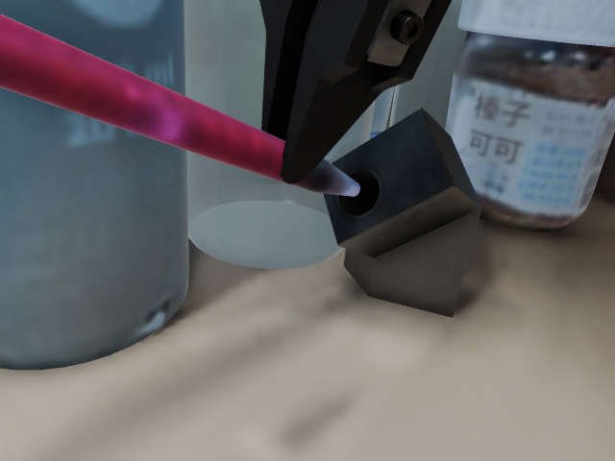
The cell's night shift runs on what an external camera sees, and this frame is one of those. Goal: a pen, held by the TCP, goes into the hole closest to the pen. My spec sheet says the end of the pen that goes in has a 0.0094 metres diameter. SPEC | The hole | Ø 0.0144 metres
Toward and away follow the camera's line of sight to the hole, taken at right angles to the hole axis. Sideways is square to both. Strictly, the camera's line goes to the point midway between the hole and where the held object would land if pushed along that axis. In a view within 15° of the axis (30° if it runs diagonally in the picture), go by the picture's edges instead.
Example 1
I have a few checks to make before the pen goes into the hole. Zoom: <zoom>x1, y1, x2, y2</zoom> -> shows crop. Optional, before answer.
<zoom>290, 130, 410, 250</zoom>
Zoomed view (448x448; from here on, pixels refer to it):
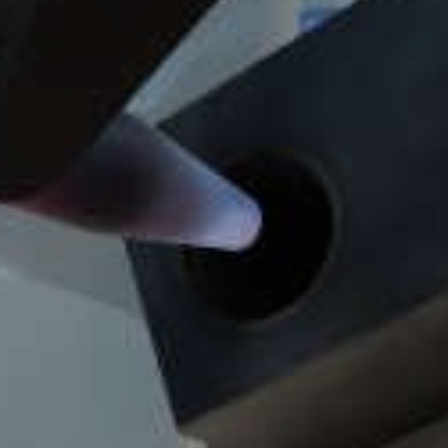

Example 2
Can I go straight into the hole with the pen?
Not yet. Tilt the pen's rear end 4° toward the top of the picture, pivoting on its leading end. Then push it straight in.

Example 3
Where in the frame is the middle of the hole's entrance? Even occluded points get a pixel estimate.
(255, 236)

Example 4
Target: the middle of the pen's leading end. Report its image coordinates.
(238, 223)

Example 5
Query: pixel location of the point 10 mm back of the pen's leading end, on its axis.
(167, 195)

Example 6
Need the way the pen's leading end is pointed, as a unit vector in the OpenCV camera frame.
[0.62, 0.15, 0.77]

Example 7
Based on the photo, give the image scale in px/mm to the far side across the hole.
9.9

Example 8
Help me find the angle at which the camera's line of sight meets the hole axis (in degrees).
35

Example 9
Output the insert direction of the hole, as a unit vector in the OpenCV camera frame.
[0.60, 0.21, 0.77]

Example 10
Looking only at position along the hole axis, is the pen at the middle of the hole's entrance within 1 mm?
no

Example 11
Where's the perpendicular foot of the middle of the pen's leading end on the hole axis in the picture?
(235, 226)

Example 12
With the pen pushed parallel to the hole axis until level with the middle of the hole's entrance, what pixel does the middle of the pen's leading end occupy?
(258, 234)

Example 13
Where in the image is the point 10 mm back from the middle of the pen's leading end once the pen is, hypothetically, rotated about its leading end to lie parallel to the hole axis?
(170, 187)
